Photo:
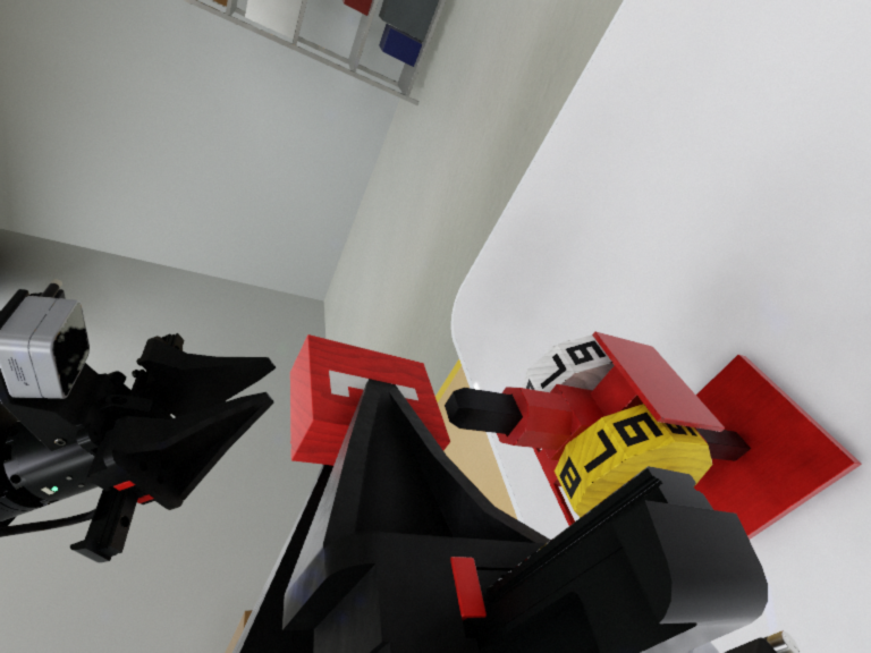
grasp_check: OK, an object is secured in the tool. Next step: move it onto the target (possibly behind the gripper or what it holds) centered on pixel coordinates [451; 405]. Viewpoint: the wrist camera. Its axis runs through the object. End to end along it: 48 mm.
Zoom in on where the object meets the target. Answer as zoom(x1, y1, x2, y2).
zoom(290, 350, 470, 530)
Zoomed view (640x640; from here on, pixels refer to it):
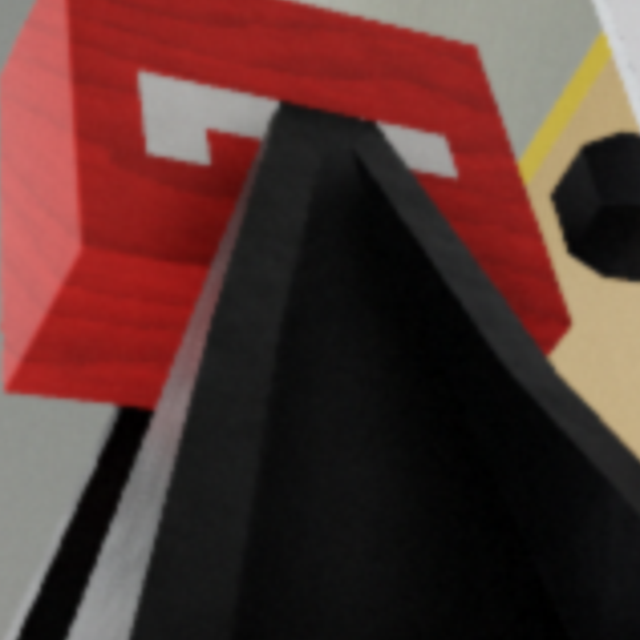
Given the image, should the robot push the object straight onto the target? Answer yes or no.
No. Tilt the object's back end 3° toward the bottom of the picture and 4° away from the viewer, pivoting on its leading end. Twist it 7° clockwise, as seen from its back end. Shift the object 5.2 mm toward the top of the picture and 2.1 mm away from the viewer. Then guide it straight on.
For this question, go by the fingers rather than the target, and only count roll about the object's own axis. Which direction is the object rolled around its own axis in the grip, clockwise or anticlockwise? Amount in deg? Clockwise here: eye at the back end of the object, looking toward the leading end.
5° anticlockwise
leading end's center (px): (479, 232)
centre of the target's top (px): (574, 197)
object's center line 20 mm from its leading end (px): (309, 201)
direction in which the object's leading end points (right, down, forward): [0.84, 0.25, 0.48]
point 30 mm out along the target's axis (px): (322, 161)
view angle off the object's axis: 60°
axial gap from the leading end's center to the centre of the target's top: 12.1 mm
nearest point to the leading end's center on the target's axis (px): (477, 183)
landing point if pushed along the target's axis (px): (578, 245)
